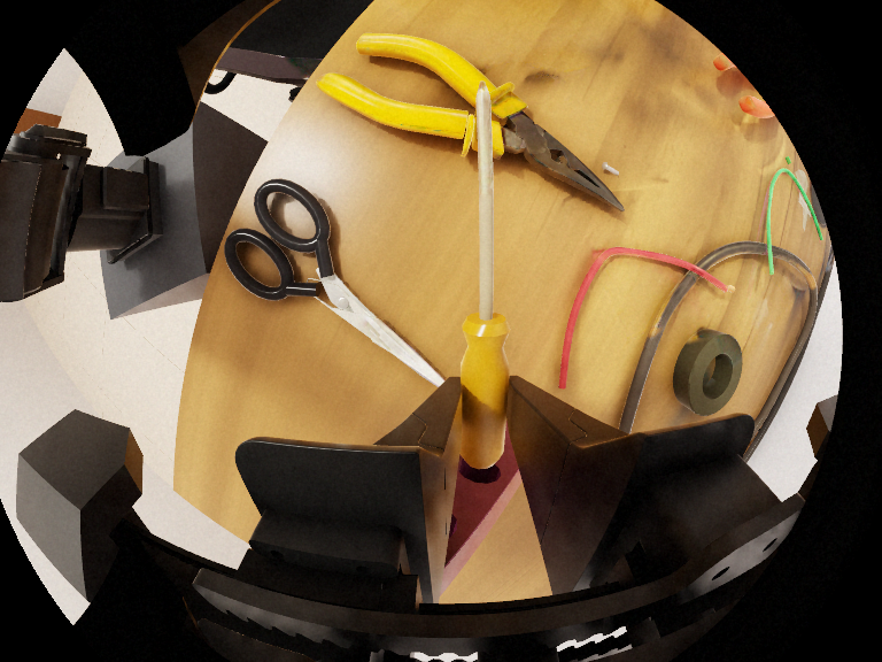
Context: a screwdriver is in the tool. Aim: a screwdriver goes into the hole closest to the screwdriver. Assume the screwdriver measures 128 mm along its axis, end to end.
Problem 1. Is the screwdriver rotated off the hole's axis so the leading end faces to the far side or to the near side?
Far side
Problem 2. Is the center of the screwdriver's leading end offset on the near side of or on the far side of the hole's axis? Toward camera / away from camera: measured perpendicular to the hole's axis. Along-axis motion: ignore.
Near side
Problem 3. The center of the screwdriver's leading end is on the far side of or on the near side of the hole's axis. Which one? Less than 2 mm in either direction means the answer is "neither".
Near side
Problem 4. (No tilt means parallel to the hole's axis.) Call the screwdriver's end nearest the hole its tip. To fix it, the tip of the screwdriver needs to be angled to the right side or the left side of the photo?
It needs to be angled to the left side.
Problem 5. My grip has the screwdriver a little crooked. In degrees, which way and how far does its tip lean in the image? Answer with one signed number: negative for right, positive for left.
-9°
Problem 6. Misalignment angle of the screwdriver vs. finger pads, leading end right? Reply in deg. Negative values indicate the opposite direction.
0
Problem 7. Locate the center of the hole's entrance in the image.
x=479, y=469
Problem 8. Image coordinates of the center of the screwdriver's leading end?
x=480, y=460
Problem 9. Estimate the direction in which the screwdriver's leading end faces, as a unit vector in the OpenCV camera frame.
[0.03, 0.93, 0.37]
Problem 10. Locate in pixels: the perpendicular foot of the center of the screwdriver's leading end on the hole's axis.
x=484, y=450
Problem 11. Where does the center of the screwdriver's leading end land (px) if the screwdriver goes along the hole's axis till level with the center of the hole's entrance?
x=474, y=480
